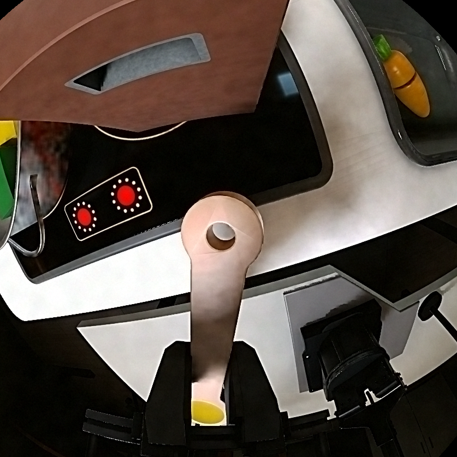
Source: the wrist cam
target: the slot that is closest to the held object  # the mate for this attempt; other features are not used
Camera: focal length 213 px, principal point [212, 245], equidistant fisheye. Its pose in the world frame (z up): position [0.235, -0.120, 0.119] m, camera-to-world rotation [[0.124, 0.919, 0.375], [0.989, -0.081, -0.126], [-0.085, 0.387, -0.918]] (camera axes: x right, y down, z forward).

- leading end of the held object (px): [226, 192]
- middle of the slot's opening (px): [136, 66]
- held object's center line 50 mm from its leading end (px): [213, 330]
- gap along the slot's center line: 33 mm
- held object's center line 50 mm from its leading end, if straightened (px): [239, 330]
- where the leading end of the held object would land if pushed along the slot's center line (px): [211, 75]
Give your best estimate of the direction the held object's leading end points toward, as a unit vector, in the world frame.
[-0.98, 0.19, 0.00]
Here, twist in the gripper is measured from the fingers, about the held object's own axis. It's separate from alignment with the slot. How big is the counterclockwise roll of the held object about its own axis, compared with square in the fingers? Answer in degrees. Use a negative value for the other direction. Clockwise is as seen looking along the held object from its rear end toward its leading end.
+14
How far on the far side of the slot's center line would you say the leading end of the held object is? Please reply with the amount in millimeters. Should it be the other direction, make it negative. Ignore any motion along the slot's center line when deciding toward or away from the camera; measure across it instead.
+12
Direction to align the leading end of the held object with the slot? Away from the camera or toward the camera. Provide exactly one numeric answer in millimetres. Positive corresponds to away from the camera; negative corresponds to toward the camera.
-12
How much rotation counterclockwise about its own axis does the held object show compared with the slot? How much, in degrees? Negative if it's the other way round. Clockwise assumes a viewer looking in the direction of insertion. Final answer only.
+5
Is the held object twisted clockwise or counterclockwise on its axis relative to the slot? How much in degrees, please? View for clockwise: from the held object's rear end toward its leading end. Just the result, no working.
counterclockwise, 5°
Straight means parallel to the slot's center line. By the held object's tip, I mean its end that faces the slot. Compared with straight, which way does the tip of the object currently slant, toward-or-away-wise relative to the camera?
Toward the camera
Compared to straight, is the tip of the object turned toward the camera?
Yes
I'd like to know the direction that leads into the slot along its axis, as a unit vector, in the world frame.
[-1.00, 0.00, 0.00]
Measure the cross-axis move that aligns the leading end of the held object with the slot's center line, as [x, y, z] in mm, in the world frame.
[0.0, -14.4, 15.2]
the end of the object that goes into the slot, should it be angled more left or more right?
left
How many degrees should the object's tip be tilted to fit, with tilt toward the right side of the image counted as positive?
-11°
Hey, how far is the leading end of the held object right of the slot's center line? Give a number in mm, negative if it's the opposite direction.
+17
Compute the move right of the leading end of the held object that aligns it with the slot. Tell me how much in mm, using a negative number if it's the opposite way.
-17
